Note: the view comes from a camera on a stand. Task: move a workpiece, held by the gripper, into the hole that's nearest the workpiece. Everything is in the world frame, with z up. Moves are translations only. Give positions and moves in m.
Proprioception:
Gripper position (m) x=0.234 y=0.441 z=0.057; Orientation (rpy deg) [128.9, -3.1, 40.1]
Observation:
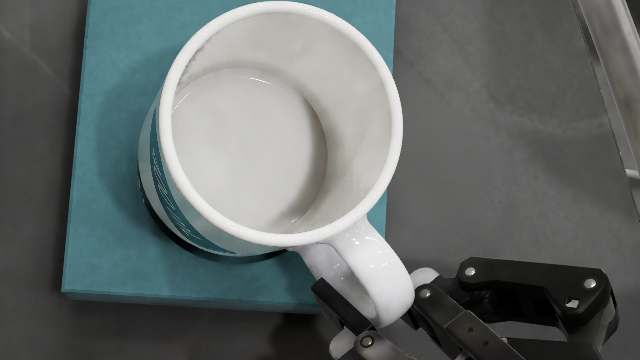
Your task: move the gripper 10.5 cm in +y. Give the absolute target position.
x=0.234 y=0.546 z=0.057
